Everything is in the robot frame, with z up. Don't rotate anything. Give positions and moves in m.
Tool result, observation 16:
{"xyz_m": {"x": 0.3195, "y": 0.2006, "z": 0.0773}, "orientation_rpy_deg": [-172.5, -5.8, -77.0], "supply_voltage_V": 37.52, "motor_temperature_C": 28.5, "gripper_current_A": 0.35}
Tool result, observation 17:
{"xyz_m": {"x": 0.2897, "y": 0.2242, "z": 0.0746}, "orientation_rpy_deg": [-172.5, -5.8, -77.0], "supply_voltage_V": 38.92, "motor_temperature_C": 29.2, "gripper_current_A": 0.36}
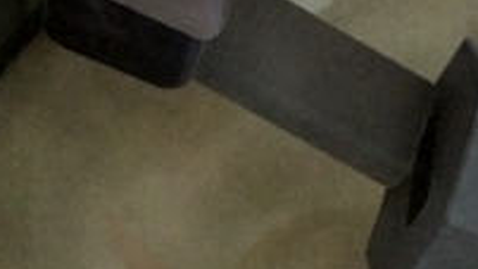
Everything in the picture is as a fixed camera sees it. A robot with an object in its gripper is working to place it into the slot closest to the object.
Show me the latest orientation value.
[-172.5, -5.8, -77.0]
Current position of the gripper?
{"x": 0.2897, "y": 0.2242, "z": 0.0746}
